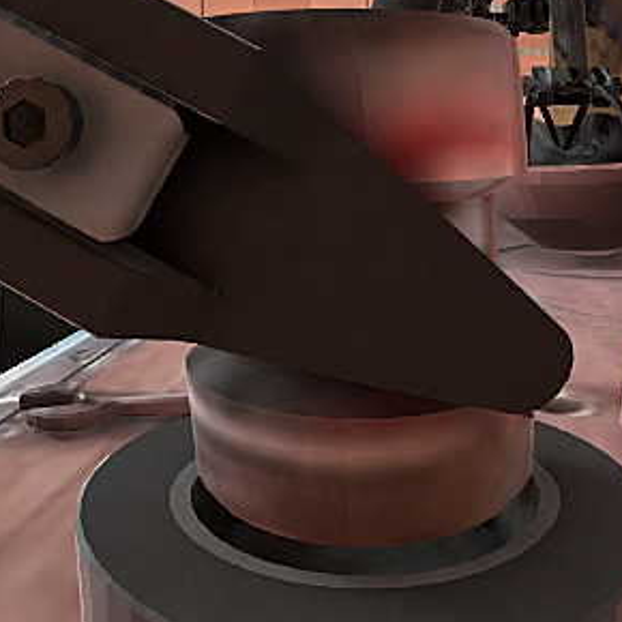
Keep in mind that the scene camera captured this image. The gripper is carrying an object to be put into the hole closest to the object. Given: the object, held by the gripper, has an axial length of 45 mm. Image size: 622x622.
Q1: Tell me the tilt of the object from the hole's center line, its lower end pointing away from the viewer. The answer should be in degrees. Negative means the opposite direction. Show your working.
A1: If it were straight, the object would be seen about 64° from end-on
It's seen about 63° from end-on
Its top leans 64 - 63 = 1° toward the viewer, so its lower end points away from the viewer
So: 1
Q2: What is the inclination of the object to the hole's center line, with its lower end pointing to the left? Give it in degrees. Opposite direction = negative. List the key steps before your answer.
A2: Lower end at (365, 469)
30 mm back along its center line: (373, 183)
If it were straight, that would be at (376, 183)
The difference has a component of 2.1 px to the left
At about 10.29 px/mm, that's 2.1 / 10.29 = 0.2 mm
Its top leans asin(0.2 / 30) = 0° that way
So: 0
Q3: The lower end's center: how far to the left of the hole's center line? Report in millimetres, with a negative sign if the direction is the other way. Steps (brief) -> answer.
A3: Lower end at (365, 469), hole at (367, 489)
Gap along the axis ≈ 2.2 mm
Pushed straight in, it lands at (364, 487)
Its miss has a component of 3.2 px to the left
Scale that way ≈ 9.45 px/mm
Offset = 3.2 / 9.45 = 0.3 mm
So: 0.3
